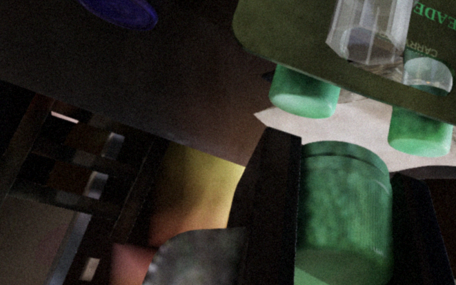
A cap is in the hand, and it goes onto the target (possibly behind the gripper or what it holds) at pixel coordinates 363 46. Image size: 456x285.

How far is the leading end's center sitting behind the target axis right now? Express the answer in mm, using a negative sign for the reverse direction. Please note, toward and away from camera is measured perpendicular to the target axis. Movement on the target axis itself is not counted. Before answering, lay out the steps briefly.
Leading end at x=333, y=175, target at x=363, y=46
Gap along the axis ≈ 34.6 mm
Pushed straight on, it lands at x=363, y=42
Its miss has a component of 3.8 px toward the viewer
Scale that way ≈ 1.95 px/mm
Offset = 3.8 / 1.95 = 1.9 mm
Answer: -1.9
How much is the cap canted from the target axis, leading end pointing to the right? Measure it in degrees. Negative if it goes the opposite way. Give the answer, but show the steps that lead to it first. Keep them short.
Leading end at x=333, y=175
20 mm back along its center line: x=327, y=262
If it were straight, that would be at x=312, y=268
The difference has a component of 12.8 px to the right
At about 5.03 px/mm, that's 12.8 / 5.03 = 2.5 mm
Its rear end leans asin(2.5 / 20) = 7° that way, so its leading end points to the left
Answer: -7
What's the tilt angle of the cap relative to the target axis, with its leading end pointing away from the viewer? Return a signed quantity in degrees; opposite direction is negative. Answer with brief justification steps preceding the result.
If it were straight, the cap would be seen about 79° from end-on
It's seen about 55° from end-on
Its rear end leans 79 - 55 = 24° toward the viewer, so its leading end points away from the viewer
Answer: 24
